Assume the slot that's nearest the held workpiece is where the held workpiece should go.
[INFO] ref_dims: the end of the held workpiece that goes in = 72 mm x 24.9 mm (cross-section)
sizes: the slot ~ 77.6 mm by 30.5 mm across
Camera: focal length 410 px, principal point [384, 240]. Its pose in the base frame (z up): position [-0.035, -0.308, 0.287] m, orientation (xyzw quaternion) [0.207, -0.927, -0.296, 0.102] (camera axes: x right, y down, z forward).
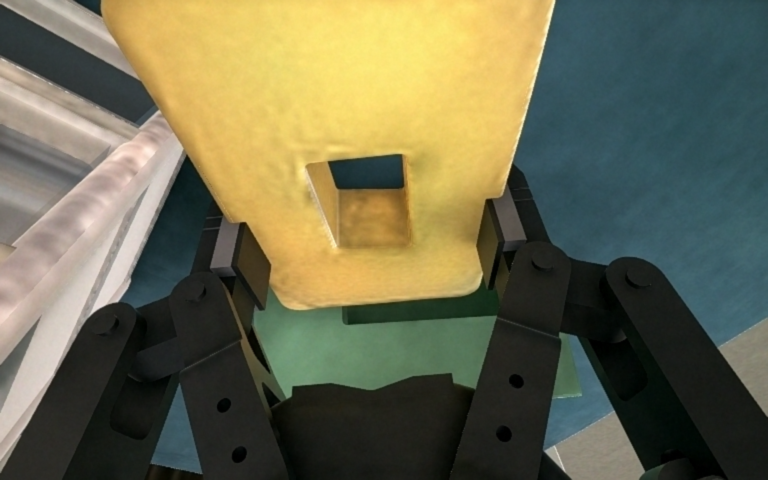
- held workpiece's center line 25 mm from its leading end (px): [374, 239]
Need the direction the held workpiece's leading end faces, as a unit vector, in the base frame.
[-0.50, 0.80, -0.33]
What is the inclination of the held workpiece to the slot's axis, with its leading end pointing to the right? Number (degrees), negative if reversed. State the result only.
7.6
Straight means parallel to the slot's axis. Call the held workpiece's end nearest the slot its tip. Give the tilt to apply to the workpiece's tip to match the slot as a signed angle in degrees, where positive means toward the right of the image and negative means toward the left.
-7.6°
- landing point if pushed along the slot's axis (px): [379, 286]
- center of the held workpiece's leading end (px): [379, 275]
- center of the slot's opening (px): [433, 283]
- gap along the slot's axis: 15 mm
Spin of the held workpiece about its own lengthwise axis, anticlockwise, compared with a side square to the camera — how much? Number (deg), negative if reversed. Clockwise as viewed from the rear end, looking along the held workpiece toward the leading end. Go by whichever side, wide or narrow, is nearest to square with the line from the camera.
-4.6
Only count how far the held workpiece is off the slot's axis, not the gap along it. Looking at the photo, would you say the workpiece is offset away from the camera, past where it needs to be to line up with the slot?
No
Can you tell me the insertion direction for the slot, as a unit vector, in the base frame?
[-0.40, 0.76, -0.51]
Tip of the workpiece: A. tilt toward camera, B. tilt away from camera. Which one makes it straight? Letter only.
B
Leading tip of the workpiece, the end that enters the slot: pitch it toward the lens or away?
Away
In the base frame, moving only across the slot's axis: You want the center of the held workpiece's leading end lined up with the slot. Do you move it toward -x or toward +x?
-x
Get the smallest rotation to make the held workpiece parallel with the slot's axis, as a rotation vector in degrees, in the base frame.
[-9, -7, -4]
